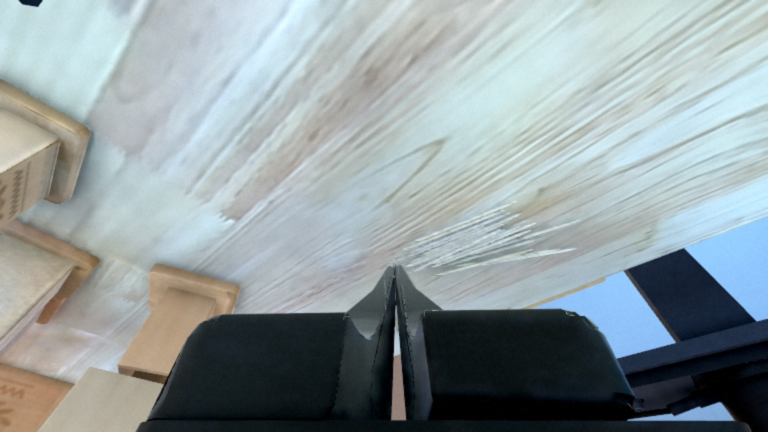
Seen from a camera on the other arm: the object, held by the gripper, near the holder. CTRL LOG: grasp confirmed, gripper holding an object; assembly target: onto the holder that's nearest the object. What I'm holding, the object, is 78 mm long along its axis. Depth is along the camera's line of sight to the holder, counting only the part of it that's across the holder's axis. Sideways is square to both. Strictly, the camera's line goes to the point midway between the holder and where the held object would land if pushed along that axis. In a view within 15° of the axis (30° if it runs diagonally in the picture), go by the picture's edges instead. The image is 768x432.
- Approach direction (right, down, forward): [0.01, -0.65, 0.76]
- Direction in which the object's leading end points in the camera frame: [0.06, -0.62, 0.78]
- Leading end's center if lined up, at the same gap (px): (144, 388)
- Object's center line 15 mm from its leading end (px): (114, 419)
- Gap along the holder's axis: 4 mm
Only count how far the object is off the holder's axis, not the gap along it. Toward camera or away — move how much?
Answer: 8 mm toward the camera.
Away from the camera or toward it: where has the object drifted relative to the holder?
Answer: Away from it
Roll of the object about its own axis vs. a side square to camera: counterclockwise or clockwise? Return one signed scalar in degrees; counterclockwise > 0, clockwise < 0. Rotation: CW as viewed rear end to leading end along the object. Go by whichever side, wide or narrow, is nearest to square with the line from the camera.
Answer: 11
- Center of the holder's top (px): (148, 379)
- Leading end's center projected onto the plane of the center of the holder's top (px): (138, 382)
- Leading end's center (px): (133, 390)
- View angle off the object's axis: 74°
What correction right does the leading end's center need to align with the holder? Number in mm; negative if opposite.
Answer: 4
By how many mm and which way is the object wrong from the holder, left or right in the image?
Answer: 4 mm left
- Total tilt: 3°
